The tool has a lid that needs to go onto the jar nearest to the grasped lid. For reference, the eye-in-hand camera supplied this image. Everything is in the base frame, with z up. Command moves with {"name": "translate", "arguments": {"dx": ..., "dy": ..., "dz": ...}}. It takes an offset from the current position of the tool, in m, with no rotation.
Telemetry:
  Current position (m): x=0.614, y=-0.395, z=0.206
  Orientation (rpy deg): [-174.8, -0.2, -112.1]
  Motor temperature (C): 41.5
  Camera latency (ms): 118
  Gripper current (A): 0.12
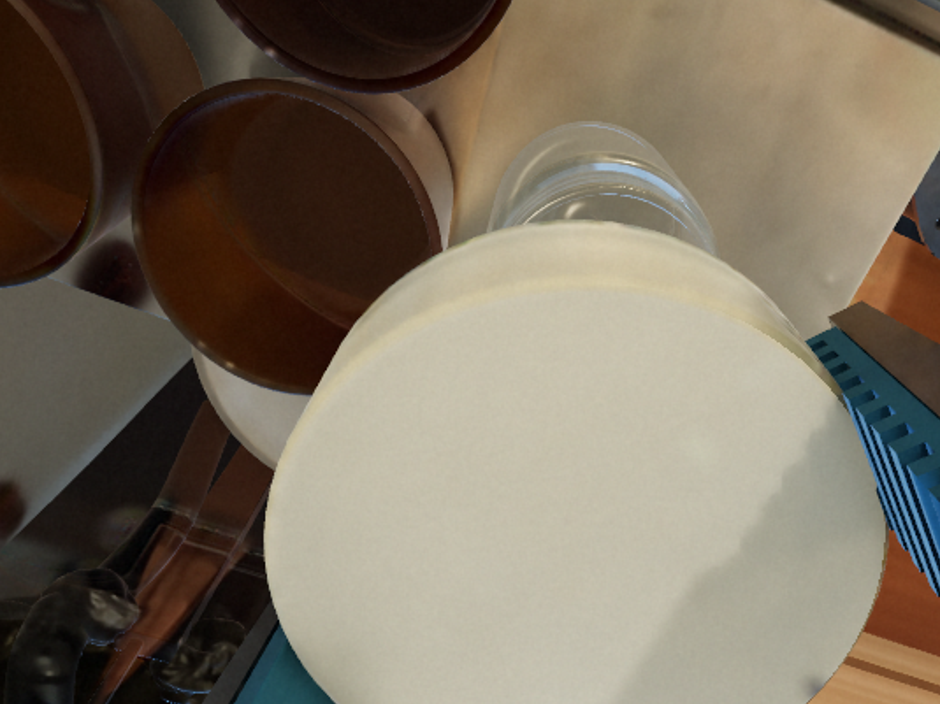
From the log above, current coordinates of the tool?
x=0.614, y=-0.395, z=0.206
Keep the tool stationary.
{"name": "translate", "arguments": {"dx": 0.000, "dy": 0.000, "dz": 0.000}}
